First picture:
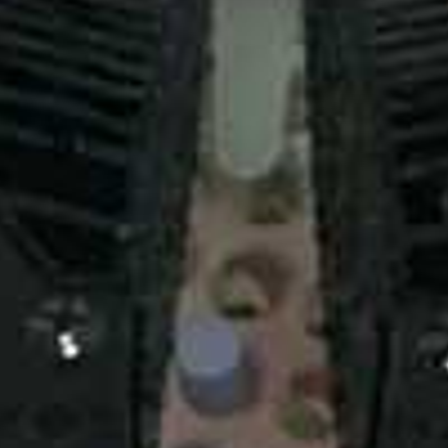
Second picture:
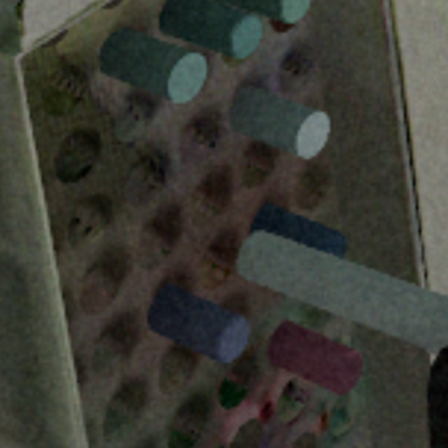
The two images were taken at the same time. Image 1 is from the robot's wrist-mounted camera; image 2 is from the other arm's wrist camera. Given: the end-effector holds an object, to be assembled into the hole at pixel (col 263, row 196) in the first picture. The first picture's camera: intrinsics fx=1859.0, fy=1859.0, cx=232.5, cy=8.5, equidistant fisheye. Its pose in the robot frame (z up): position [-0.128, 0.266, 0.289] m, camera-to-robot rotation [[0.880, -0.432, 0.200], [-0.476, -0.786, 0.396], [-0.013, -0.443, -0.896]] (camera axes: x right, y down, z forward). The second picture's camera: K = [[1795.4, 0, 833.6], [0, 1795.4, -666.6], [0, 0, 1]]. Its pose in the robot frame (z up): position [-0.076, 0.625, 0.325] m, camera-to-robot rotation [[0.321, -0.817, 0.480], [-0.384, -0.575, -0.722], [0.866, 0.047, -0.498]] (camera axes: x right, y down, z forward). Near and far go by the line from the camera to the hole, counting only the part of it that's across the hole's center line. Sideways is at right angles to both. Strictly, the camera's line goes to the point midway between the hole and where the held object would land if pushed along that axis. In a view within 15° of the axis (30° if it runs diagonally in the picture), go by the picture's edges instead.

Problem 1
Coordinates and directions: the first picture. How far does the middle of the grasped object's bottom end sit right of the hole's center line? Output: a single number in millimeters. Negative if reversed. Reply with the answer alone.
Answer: -2.1

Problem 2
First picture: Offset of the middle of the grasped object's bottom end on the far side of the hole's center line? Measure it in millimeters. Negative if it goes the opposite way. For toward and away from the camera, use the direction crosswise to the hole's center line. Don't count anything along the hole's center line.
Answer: -4.6

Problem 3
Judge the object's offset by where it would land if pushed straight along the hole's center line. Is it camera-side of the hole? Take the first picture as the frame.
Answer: Yes.

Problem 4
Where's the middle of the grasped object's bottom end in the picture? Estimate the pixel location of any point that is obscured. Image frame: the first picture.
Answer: (246, 149)

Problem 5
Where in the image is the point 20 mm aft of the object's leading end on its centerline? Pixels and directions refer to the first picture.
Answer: (251, 80)

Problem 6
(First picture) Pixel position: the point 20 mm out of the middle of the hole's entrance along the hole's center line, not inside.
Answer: (263, 139)

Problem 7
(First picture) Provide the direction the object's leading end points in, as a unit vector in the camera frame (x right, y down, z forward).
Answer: [-0.02, 0.45, 0.89]

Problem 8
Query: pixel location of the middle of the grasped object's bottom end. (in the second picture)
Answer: (252, 253)

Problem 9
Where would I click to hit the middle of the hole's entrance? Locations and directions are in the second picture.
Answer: (145, 181)

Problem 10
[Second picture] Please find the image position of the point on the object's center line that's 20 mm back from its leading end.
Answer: (335, 285)

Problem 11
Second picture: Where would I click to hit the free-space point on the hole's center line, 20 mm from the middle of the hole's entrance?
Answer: (220, 212)

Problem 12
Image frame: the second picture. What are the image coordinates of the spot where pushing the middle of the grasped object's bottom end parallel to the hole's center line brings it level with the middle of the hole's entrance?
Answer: (145, 207)

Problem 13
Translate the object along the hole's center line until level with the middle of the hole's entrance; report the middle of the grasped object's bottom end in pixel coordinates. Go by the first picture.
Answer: (248, 228)

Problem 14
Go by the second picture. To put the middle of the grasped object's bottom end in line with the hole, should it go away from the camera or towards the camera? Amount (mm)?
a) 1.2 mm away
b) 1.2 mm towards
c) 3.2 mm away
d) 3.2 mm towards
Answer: d
